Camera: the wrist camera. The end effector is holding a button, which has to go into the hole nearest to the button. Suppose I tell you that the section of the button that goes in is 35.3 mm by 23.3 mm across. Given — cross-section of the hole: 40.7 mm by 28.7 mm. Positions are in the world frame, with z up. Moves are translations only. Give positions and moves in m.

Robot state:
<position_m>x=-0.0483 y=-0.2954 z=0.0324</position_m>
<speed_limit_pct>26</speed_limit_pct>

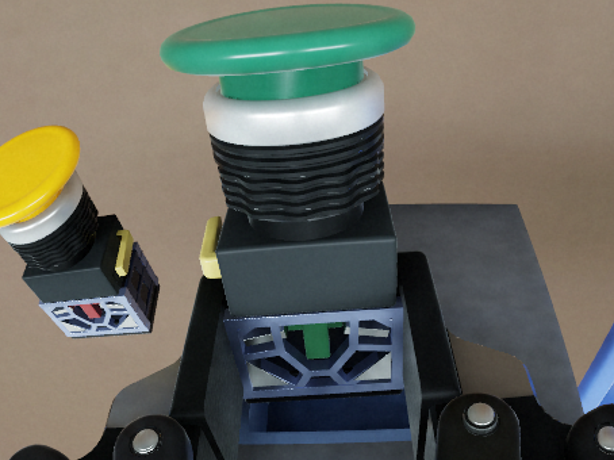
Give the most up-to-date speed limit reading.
26%
